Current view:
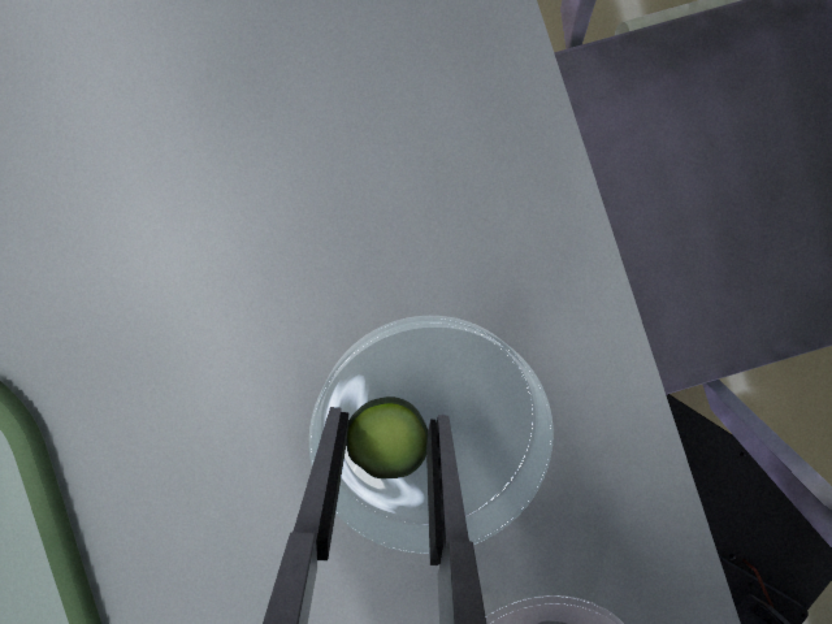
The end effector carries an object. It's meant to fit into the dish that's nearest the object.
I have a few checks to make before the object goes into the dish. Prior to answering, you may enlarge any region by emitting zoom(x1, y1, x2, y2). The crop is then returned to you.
zoom(170, 30, 680, 540)
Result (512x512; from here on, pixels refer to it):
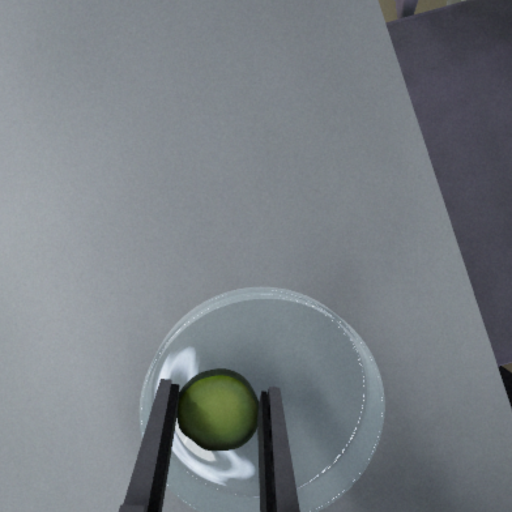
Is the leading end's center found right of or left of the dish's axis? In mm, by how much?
18 mm left
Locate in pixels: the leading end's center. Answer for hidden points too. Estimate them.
(218, 408)
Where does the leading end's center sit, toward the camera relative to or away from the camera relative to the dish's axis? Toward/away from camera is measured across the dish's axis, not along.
Toward
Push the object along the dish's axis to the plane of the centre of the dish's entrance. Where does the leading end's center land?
(218, 404)
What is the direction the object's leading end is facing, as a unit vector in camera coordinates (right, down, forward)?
[-0.06, -0.16, 0.99]
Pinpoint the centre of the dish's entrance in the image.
(264, 415)
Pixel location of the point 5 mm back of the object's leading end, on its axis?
(217, 414)
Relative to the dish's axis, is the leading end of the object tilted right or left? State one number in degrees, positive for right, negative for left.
0
